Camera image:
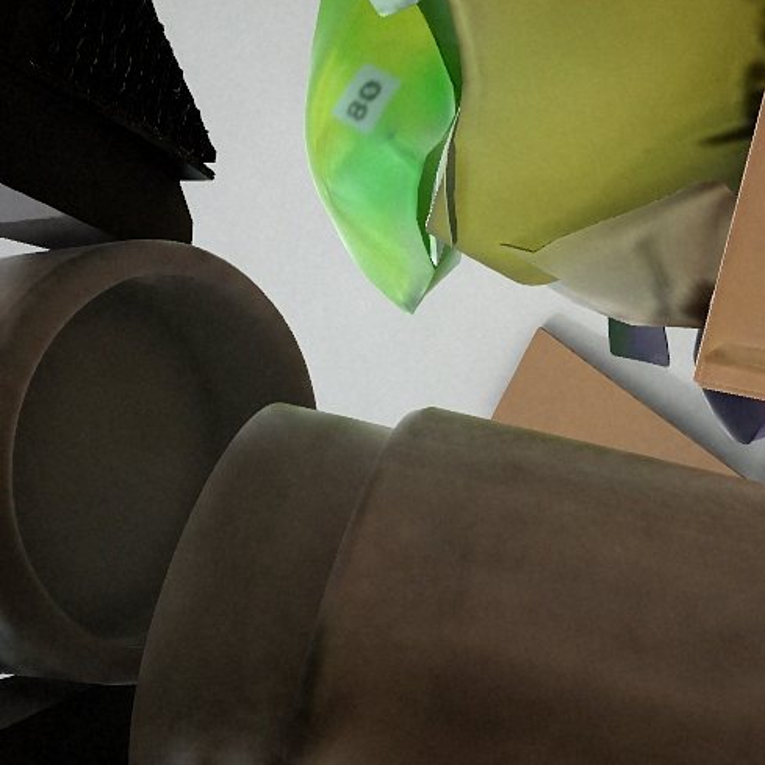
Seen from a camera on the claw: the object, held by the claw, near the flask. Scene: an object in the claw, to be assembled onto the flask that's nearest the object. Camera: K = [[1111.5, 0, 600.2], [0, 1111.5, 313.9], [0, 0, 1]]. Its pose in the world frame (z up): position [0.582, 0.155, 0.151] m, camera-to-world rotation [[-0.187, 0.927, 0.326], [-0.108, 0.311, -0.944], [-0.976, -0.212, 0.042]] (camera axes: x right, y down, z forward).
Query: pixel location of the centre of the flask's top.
(229, 604)
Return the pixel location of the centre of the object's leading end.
(181, 456)
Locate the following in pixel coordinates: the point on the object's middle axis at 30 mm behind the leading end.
(36, 456)
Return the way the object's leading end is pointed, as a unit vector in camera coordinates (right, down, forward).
[0.90, -0.06, -0.43]
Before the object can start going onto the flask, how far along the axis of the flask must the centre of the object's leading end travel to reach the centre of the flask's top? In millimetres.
14.7 mm
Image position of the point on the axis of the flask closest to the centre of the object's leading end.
(122, 579)
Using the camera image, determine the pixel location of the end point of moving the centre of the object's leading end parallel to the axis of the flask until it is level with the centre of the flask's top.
(281, 478)
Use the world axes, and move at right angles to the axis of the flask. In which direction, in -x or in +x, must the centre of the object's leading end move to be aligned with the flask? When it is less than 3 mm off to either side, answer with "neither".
+x
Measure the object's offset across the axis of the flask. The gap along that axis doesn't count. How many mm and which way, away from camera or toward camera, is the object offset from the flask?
6.3 mm away from the camera.
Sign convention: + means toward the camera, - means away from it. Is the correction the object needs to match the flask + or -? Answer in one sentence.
The correction is +.
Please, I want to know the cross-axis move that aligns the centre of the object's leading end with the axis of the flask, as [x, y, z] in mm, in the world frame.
[11.0, 15.1, 0.0]
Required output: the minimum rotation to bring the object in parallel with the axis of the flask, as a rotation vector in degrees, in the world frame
[-17, -22, 0]
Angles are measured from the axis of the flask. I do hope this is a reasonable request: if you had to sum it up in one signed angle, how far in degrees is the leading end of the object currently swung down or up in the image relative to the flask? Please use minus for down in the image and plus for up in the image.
+8°
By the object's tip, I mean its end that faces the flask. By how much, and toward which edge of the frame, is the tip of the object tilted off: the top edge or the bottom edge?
8° toward the top edge
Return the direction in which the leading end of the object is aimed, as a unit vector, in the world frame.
[-0.36, 0.29, -0.89]
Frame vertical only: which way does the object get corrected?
Toward the bottom
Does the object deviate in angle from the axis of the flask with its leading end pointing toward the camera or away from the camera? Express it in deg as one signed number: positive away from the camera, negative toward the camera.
-27
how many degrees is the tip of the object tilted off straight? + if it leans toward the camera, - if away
+27°
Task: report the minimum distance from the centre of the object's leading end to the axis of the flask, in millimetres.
18.6 mm
